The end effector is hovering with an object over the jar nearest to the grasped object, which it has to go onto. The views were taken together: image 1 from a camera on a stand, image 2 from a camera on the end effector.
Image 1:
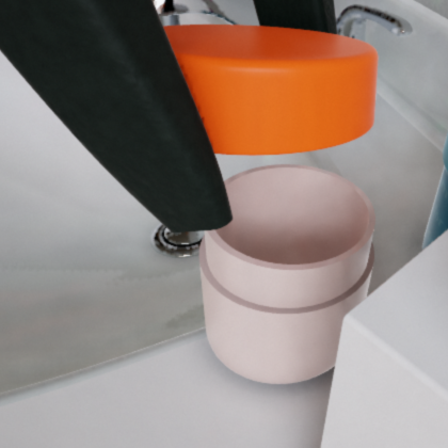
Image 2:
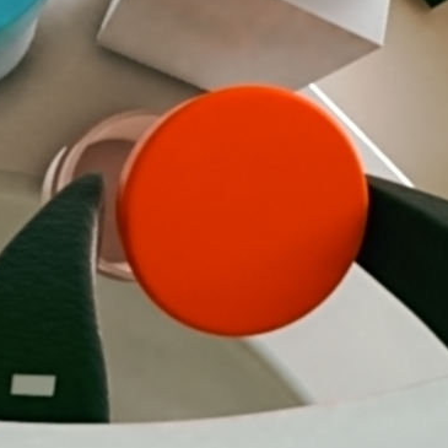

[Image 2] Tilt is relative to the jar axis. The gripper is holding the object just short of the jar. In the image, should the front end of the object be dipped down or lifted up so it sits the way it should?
down
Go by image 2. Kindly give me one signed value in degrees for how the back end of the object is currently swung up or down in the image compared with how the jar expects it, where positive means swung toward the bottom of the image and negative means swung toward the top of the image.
+7°
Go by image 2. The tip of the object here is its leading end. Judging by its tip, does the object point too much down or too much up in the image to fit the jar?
up
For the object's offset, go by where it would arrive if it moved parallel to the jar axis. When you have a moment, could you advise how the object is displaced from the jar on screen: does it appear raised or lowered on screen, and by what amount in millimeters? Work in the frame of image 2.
Lowered, 6.5 mm
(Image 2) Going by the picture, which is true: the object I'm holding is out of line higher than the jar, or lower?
lower
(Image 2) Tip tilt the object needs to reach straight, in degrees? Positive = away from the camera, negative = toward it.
-9°
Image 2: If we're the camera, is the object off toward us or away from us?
away from us
